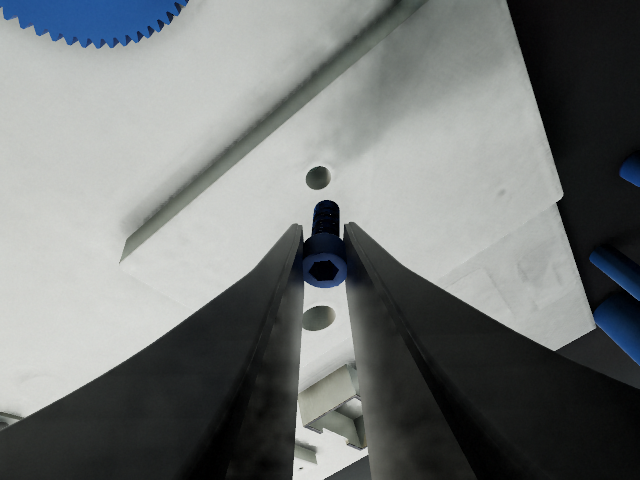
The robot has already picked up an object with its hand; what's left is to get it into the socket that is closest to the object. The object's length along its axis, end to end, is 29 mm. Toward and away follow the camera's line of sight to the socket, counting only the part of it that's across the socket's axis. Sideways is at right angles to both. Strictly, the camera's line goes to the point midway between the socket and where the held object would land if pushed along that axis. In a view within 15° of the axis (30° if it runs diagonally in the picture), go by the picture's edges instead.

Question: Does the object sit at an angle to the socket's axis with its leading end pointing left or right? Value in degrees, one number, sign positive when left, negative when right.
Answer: -14

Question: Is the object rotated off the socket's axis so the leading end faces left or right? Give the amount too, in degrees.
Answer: right, 14°

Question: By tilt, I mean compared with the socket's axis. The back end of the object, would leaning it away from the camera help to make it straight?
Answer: Yes

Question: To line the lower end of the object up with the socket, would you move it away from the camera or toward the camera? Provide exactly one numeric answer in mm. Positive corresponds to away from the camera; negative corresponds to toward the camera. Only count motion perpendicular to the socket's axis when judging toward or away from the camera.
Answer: -1.8
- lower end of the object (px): (326, 210)
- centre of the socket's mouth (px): (318, 178)
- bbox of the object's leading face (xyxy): [313, 199, 339, 220]
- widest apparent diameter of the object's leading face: 26 px
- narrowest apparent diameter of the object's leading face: 22 px
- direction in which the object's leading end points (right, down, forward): [0.04, -0.61, 0.79]
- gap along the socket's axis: 16.6 mm
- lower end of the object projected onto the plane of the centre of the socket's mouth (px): (315, 184)
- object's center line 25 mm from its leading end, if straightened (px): (349, 261)
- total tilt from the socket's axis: 15°
